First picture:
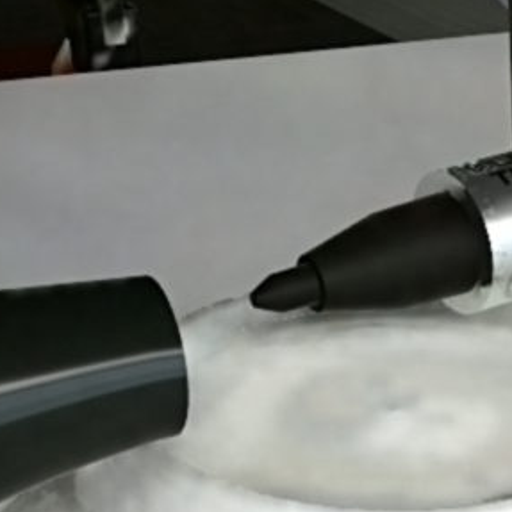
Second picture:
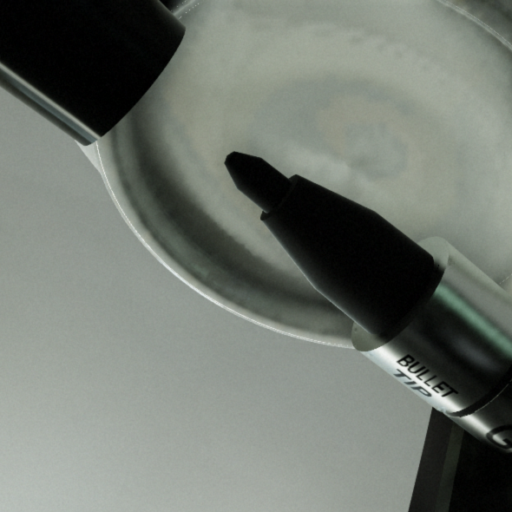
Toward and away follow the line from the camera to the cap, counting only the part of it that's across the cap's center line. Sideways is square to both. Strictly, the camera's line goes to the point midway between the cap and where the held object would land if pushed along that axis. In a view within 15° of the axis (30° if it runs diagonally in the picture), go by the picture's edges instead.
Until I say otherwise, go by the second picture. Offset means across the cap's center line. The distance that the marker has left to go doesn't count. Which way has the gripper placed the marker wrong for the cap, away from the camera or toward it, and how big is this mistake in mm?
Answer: Toward the camera, 4.0 mm.

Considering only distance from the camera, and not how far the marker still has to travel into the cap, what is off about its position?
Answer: It is too close to the camera

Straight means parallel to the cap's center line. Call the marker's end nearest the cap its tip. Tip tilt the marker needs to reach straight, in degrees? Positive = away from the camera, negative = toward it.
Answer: -7°

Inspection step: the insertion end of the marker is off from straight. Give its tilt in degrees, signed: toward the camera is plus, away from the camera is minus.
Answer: -7°

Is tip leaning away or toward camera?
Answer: away
